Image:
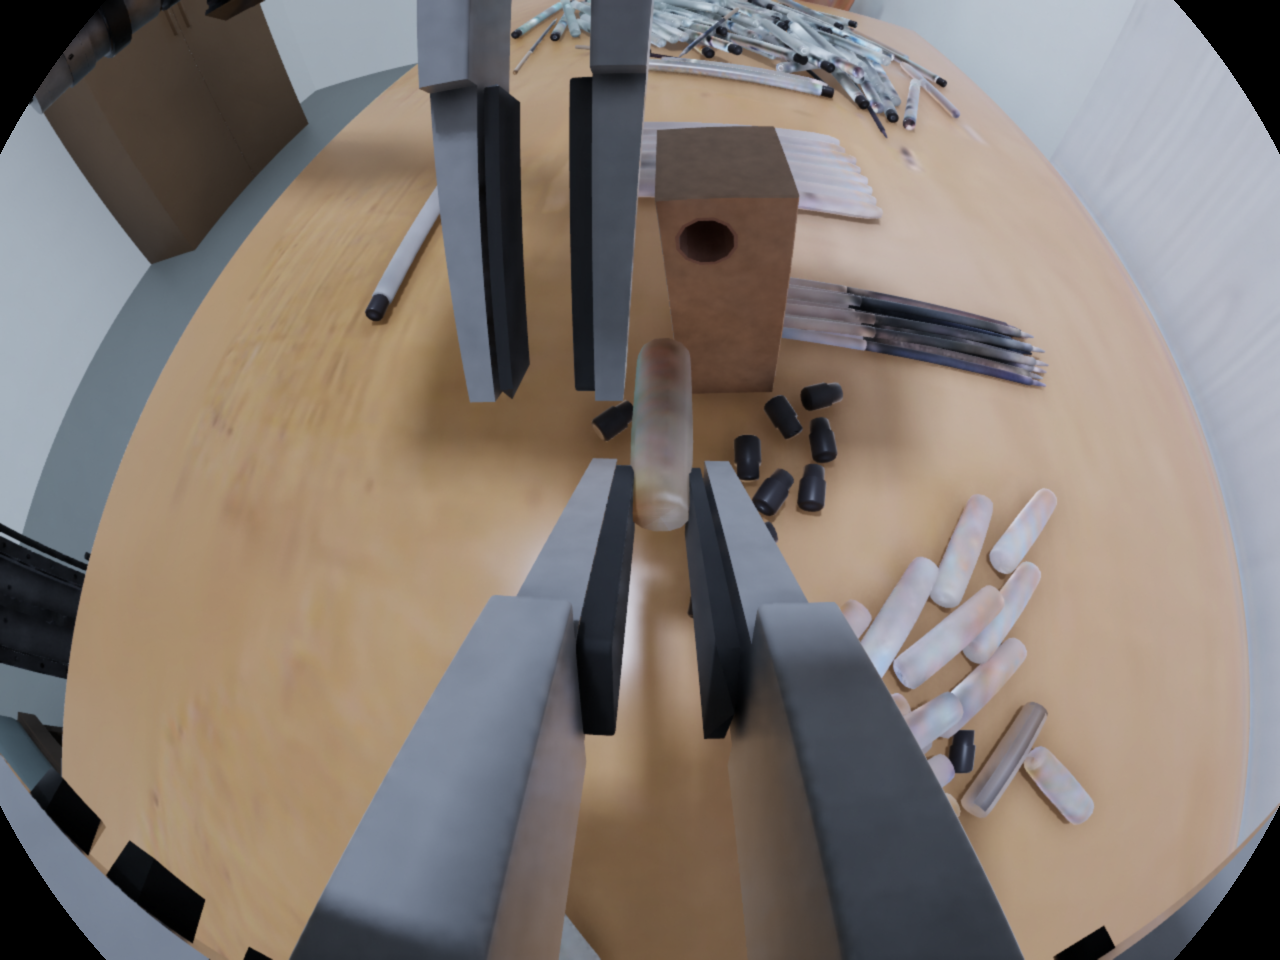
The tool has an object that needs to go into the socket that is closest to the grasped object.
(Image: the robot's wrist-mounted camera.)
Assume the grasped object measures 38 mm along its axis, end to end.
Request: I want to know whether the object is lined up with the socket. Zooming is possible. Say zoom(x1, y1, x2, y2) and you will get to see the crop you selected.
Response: zoom(470, 180, 880, 590)
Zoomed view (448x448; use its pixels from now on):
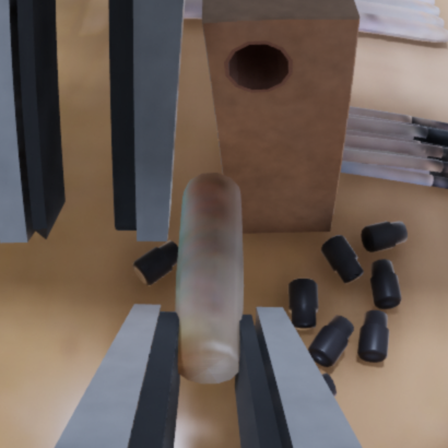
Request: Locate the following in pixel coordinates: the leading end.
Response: [212, 190]
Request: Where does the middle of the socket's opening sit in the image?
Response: [258, 67]
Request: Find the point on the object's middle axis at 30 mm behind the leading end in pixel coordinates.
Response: [209, 322]
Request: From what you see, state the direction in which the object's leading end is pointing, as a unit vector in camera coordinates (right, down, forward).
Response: [0.05, -0.81, 0.58]
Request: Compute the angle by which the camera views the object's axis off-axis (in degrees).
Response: 40 degrees
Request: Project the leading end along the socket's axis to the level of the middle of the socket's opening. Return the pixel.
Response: [213, 97]
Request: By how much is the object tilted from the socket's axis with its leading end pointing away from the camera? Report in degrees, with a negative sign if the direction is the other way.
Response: 12
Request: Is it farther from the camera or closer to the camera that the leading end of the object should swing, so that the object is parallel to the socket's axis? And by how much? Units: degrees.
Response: Closer, 12 degrees
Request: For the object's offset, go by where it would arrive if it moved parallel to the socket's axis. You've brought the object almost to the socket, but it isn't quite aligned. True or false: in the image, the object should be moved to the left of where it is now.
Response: False
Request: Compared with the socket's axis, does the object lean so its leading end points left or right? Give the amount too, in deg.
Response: 0 degrees
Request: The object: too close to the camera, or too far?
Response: Too far
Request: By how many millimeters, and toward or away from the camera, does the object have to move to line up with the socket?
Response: 8 mm toward the camera.
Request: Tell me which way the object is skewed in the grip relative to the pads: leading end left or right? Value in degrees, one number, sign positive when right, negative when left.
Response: 1
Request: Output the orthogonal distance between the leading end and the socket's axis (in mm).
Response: 12 mm
